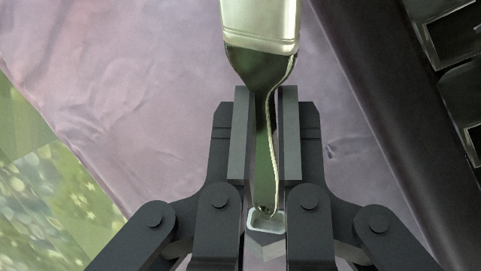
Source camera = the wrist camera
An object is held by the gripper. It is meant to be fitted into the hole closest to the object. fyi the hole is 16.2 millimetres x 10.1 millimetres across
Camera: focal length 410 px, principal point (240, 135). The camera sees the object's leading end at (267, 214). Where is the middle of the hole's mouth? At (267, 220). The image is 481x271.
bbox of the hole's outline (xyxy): [249, 208, 284, 232]

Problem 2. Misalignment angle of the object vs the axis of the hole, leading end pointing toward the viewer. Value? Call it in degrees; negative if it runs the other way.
5

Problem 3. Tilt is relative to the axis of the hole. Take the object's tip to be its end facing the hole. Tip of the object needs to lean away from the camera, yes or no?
Yes
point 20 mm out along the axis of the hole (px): (266, 202)
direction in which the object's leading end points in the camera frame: [0.07, 0.64, 0.77]

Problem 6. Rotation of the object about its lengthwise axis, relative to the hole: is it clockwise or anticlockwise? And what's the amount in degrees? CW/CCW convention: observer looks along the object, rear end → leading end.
11 degrees clockwise
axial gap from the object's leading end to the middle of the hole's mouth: 2 mm

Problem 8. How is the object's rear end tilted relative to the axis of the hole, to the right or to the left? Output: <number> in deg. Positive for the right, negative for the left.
0

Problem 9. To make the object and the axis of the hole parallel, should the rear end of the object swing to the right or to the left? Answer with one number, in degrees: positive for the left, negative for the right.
0

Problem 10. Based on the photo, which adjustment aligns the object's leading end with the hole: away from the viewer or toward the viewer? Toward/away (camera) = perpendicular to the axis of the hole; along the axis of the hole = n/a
toward

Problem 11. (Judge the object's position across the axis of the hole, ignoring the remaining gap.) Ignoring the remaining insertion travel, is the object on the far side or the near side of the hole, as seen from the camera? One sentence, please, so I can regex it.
It is on the far side.
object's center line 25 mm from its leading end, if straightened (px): (266, 191)
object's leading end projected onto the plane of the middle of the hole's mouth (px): (267, 216)
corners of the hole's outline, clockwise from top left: (253, 208), (284, 213), (281, 232), (249, 227)

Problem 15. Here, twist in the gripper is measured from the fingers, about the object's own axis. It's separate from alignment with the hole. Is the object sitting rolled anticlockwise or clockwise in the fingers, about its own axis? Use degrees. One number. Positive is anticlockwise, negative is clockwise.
-19
